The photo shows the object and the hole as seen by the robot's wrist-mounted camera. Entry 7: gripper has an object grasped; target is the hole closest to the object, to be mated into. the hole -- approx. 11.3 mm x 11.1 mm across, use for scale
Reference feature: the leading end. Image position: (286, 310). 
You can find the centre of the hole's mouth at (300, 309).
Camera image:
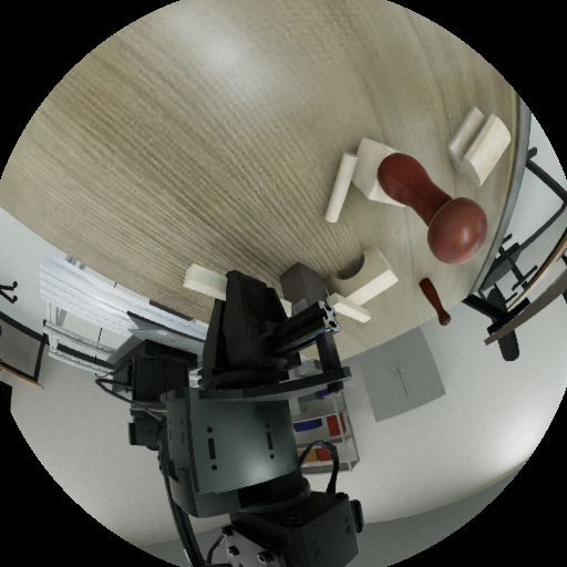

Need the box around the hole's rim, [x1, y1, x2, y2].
[293, 299, 307, 319]
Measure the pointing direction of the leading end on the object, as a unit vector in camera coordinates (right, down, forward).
[0.71, 0.33, 0.62]
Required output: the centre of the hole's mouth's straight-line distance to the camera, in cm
15.3 cm
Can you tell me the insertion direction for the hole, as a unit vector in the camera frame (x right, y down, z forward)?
[0.71, 0.32, 0.63]
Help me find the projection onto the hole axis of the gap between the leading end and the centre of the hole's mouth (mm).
16
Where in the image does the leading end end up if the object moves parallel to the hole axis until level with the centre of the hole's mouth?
(301, 315)
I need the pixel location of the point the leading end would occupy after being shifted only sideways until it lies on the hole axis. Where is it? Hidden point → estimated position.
(285, 304)
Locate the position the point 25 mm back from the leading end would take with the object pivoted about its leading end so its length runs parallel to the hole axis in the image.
(257, 301)
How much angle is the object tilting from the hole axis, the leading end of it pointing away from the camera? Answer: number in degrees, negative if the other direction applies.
-1
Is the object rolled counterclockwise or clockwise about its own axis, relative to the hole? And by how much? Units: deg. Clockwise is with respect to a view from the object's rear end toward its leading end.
15 degrees clockwise
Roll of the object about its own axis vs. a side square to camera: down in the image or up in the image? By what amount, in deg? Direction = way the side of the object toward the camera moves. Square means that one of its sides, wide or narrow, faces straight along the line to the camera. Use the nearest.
26 degrees up
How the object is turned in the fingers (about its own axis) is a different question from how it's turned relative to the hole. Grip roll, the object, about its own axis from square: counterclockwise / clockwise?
Clockwise
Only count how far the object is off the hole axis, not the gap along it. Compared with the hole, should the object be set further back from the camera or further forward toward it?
Further back
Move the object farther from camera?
Yes
